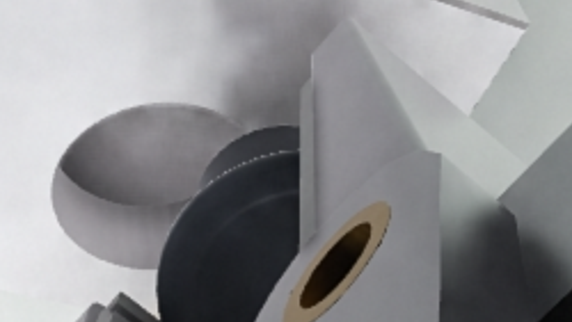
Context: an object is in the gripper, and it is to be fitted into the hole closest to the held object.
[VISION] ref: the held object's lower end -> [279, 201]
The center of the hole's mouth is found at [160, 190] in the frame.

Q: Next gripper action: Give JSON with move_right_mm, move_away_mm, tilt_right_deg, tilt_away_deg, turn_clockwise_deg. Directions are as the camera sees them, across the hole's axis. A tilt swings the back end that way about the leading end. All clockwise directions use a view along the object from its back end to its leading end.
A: {"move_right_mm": -11.1, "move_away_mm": 0.3, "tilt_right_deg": 1, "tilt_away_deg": 14, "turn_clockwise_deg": 0}
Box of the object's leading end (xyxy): [195, 123, 364, 275]
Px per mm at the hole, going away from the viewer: 7.7
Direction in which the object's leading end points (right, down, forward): [-0.08, -0.46, 0.88]
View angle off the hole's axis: 40.3°
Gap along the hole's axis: 5 mm
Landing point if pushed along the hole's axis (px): [271, 166]
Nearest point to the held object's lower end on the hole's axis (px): [166, 226]
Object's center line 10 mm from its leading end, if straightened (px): [297, 273]
